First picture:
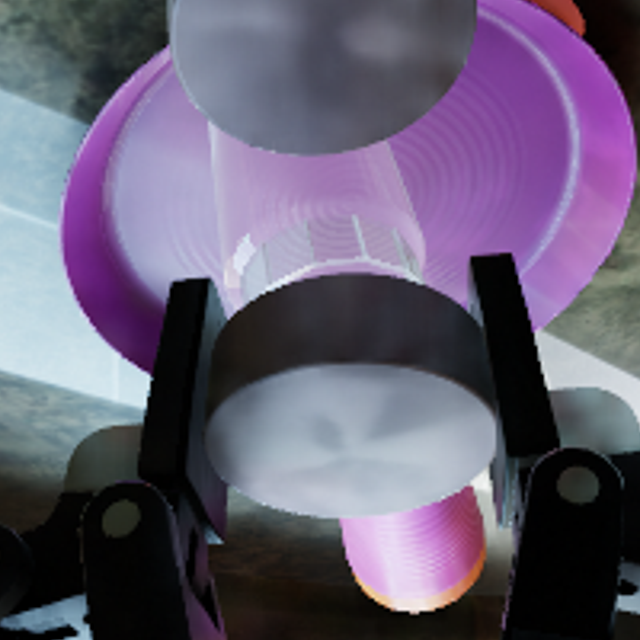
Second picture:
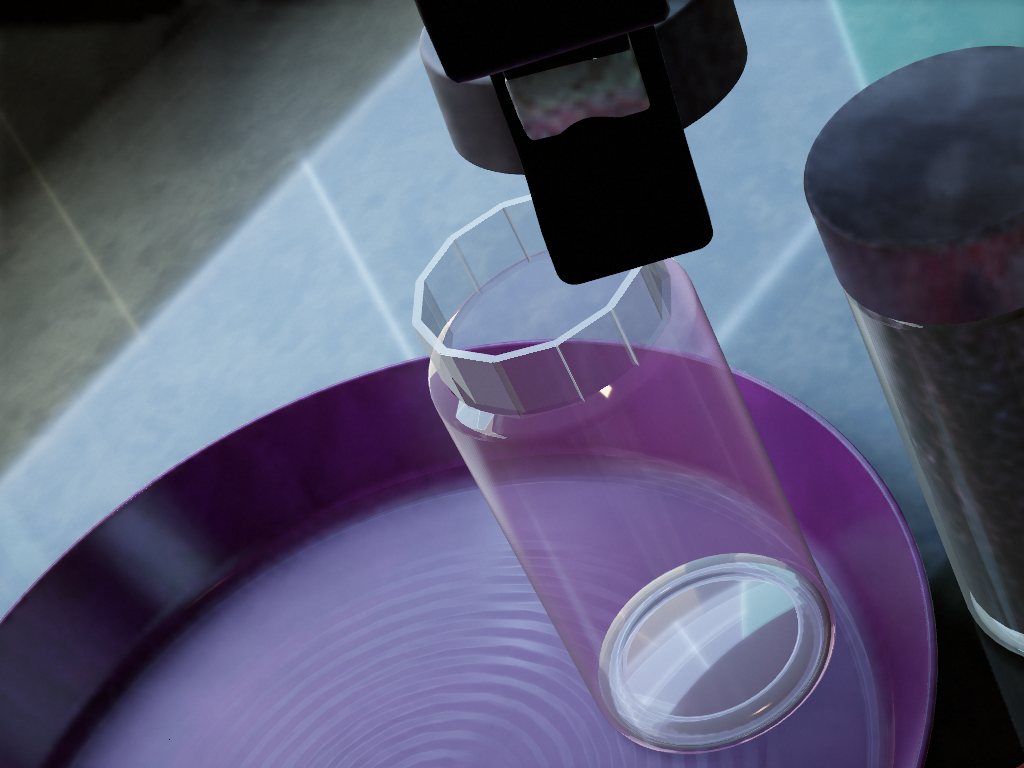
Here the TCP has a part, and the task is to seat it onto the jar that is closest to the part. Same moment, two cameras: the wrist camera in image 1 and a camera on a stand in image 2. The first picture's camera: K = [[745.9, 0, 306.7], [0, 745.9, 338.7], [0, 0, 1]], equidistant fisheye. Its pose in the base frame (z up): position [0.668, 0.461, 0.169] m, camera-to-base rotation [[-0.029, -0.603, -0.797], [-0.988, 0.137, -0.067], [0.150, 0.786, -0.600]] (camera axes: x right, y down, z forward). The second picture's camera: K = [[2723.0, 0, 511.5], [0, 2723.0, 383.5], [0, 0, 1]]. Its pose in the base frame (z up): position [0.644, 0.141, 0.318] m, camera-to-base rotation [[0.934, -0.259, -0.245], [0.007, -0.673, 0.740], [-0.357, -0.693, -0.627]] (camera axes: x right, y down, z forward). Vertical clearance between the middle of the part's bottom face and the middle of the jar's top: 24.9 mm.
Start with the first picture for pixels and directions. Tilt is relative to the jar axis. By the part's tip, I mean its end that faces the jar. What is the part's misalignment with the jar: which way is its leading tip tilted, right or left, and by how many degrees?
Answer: Right, 8 degrees

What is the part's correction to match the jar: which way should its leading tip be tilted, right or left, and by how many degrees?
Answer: Left, 8 degrees

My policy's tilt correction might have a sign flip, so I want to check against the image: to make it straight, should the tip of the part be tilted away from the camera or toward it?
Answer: The tip should be tilted toward the camera.

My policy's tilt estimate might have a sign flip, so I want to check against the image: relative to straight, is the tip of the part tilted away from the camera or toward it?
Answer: The tip is tilted away from the camera.

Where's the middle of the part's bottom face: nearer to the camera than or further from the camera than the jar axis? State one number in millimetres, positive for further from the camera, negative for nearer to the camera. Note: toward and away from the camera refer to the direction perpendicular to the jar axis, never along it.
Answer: -19.9

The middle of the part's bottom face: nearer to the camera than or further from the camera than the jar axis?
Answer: nearer
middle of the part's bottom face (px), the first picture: [349, 370]
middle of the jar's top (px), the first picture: [337, 322]
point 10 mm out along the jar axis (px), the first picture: [347, 363]
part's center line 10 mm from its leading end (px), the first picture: [351, 424]
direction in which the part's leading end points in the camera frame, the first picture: [0.01, -0.76, 0.64]
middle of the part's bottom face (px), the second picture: [598, 91]
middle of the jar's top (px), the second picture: [528, 271]
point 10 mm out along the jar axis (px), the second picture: [503, 221]
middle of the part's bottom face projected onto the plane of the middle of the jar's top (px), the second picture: [656, 223]
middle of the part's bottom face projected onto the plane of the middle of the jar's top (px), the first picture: [323, 254]
